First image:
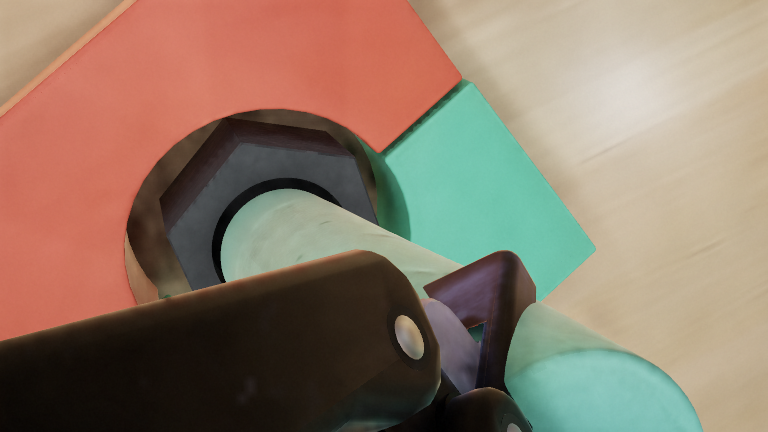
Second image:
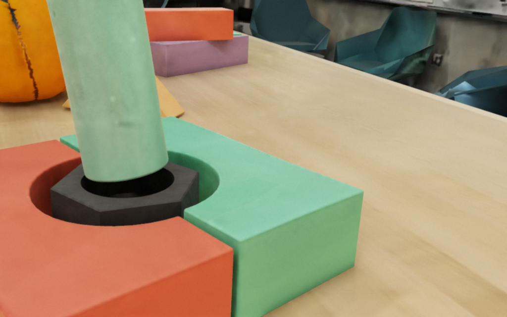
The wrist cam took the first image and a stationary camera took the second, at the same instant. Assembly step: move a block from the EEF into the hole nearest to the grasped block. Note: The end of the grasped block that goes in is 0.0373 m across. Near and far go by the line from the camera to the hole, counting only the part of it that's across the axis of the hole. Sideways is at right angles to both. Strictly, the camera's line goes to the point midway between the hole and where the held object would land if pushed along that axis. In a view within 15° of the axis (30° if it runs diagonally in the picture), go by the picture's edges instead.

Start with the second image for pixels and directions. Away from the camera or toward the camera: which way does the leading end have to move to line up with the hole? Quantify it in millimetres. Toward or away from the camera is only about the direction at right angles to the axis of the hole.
away, 0.6 mm
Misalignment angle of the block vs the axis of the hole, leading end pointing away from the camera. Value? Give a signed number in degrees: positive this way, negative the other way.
-4
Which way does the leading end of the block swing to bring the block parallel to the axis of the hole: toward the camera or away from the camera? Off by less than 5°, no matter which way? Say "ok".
ok
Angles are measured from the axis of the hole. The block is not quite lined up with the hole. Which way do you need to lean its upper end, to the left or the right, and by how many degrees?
To the right, 8°
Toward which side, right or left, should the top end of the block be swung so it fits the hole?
right
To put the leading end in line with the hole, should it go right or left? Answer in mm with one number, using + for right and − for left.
0.1
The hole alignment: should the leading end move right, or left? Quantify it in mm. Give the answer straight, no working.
right, 0.1 mm
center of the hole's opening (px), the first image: [283, 246]
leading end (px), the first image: [285, 252]
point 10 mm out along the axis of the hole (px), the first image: [290, 257]
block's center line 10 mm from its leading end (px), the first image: [293, 259]
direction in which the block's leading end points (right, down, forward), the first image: [-0.33, -0.15, 0.93]
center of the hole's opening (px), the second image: [128, 179]
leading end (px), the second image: [127, 168]
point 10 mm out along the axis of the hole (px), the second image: [127, 158]
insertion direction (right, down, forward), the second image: [-0.04, 0.94, 0.34]
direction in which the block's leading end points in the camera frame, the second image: [0.11, 0.94, 0.31]
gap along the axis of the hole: 5.6 mm
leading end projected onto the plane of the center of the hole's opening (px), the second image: [128, 179]
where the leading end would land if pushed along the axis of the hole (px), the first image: [281, 246]
